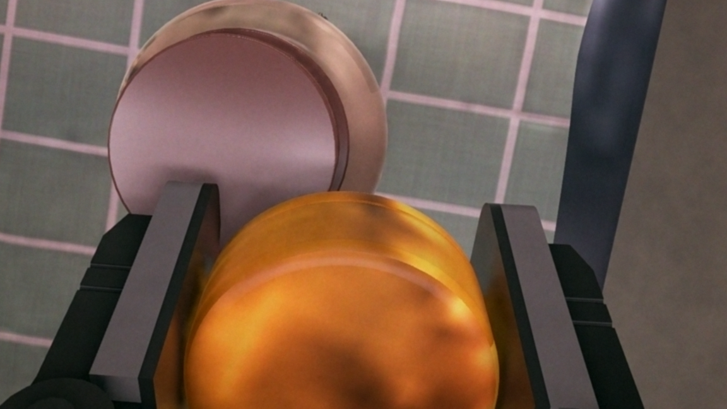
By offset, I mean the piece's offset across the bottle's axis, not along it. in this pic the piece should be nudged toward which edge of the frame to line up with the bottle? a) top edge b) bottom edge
a
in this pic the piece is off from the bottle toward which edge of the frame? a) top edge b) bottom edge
b
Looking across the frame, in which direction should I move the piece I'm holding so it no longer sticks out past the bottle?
To the left.
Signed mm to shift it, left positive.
18 mm
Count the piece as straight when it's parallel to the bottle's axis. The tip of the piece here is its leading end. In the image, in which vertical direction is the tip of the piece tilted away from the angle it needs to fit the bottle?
Up
